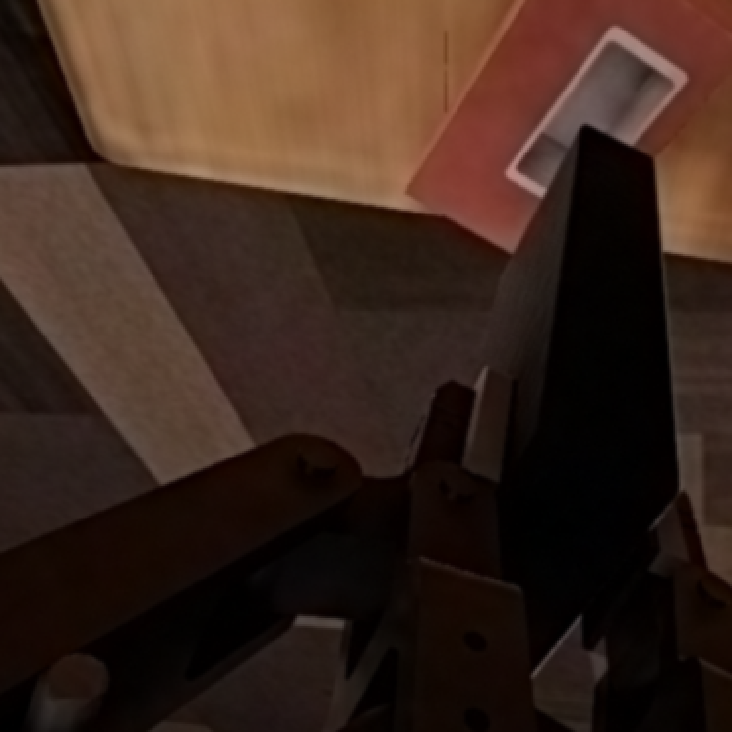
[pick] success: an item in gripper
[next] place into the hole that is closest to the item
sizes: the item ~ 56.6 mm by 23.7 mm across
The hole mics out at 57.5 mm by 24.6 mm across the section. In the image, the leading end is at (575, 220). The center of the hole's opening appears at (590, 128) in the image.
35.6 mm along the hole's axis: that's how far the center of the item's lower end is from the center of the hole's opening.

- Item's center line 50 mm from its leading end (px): (564, 306)

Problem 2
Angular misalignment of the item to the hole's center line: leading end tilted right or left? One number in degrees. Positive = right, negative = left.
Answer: -1.9

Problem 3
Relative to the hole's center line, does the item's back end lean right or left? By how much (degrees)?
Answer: Right, 1.9°
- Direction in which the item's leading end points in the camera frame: [0.07, -0.52, 0.85]
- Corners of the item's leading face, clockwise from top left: (583, 120), (657, 158), (567, 307), (500, 276)
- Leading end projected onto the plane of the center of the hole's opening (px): (588, 153)
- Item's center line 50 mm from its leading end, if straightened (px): (550, 340)

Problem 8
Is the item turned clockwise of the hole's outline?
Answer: No.

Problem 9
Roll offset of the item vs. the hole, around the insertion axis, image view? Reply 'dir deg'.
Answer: ccw 7.0
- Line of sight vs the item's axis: 25.1°
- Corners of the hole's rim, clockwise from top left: (610, 38), (677, 83), (574, 205), (513, 169)

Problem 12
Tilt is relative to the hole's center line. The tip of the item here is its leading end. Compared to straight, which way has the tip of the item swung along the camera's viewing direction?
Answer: Away from the camera

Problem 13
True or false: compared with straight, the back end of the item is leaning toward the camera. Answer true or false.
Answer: true

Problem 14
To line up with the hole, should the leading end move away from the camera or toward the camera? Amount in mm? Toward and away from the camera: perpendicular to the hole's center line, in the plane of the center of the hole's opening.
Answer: Toward, 9.2 mm

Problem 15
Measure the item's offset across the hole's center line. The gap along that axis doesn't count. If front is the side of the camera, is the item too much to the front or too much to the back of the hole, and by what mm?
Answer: Too much to the back, 9.2 mm.
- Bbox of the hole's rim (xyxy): [513, 38, 677, 205]
